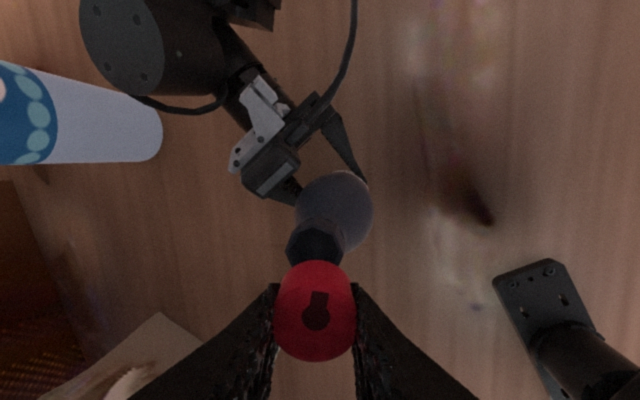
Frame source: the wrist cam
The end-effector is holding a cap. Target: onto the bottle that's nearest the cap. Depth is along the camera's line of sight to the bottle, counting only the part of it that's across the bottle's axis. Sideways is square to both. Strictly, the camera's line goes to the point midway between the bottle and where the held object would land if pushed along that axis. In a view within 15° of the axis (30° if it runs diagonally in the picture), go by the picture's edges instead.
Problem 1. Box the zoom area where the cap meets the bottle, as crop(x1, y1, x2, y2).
crop(190, 160, 410, 380)
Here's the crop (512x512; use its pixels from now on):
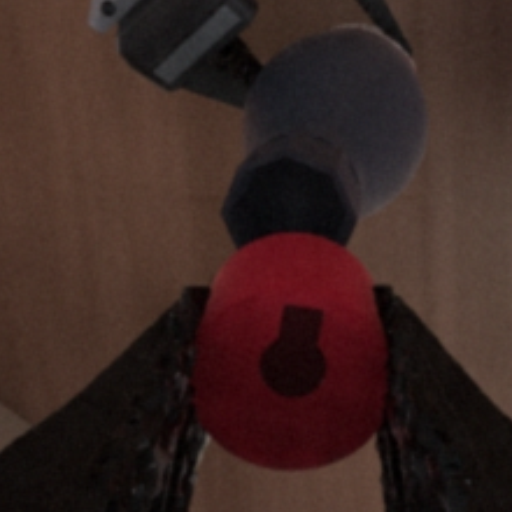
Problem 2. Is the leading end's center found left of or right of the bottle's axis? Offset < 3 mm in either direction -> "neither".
right
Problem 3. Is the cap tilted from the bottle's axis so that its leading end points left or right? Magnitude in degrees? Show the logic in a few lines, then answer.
Leading end at [293, 310]
10 mm back along its center line: [291, 346]
If it were straight, that would be at [282, 344]
The difference has a component of 9.2 px right
At about 6.04 px/mm, that's 9.2 / 6.04 = 1.5 mm
Its rear end leans asin(1.5 / 10) = 9° that way, so its leading end points left
Answer: left, 9°
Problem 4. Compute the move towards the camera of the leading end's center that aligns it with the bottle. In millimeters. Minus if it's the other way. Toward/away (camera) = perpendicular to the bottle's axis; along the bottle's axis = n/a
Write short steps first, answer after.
Leading end at [293, 310], bottle at [287, 216]
Gap along the axis ≈ 4.6 mm
Pushed straight on, it lands at [298, 297]
Its miss has a component of 69.1 px farther from the camera
Scale that way ≈ 4.73 px/mm
Offset = 69.1 / 4.73 = 14.6 mm
Answer: 14.6
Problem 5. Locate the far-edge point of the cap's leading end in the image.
[265, 381]
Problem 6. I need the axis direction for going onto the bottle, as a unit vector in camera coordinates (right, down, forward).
[0.17, -0.16, 0.97]
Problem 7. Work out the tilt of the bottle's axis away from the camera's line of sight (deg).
25°
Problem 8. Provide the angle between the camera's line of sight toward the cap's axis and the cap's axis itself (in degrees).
34°
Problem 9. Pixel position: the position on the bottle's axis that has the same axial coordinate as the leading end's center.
[282, 226]
